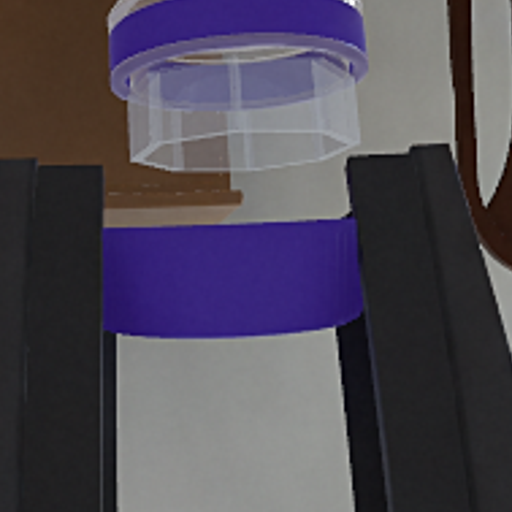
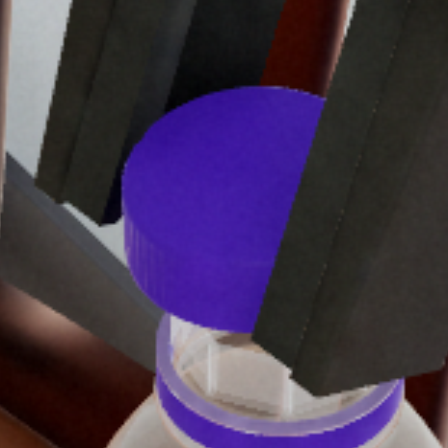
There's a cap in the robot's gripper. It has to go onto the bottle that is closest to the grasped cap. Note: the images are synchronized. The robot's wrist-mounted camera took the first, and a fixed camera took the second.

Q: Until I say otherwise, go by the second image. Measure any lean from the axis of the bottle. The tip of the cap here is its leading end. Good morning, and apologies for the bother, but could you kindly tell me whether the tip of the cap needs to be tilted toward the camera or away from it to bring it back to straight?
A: Toward
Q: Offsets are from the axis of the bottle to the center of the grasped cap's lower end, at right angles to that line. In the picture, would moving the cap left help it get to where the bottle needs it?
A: No
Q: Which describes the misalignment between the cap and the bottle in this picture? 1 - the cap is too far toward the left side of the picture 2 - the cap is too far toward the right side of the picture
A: 1
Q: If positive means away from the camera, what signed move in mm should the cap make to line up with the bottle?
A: -0.7 mm
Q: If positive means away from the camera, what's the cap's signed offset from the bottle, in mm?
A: +0.7 mm
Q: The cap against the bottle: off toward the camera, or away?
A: away
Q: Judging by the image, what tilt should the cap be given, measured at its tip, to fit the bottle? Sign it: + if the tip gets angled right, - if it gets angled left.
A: -5.0°
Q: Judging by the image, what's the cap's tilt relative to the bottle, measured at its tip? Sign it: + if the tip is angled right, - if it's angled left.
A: 5.0°
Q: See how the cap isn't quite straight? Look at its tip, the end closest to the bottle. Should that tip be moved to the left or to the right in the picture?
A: Left
